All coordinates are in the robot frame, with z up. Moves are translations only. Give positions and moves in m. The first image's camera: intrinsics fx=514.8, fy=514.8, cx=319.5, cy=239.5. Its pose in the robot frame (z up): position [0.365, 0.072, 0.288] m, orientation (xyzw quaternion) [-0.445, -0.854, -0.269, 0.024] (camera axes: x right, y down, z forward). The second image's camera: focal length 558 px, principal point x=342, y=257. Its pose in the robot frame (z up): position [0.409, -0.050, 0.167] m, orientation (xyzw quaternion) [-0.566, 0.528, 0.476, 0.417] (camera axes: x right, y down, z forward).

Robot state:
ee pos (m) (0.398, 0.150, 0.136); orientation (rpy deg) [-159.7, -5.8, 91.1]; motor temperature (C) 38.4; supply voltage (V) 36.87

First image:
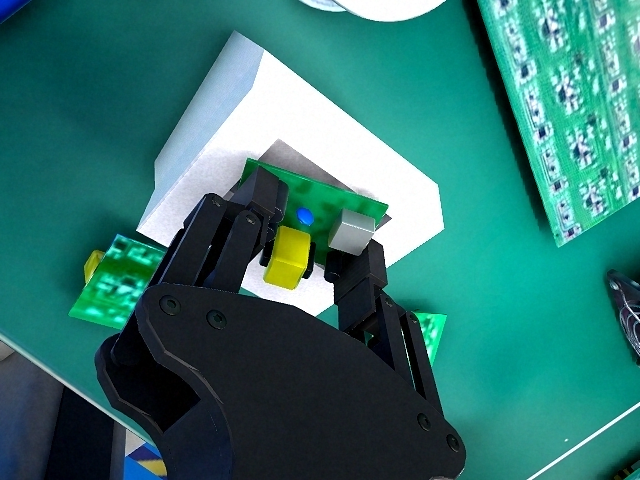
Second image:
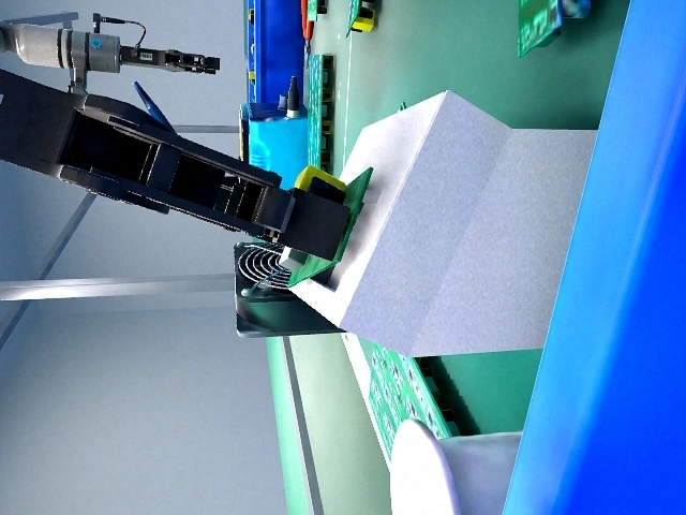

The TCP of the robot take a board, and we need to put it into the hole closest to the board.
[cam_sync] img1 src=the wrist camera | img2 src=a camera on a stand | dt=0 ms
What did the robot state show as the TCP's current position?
(0.398, 0.150, 0.136)
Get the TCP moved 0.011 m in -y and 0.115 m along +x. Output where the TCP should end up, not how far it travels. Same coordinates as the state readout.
(0.513, 0.139, 0.136)
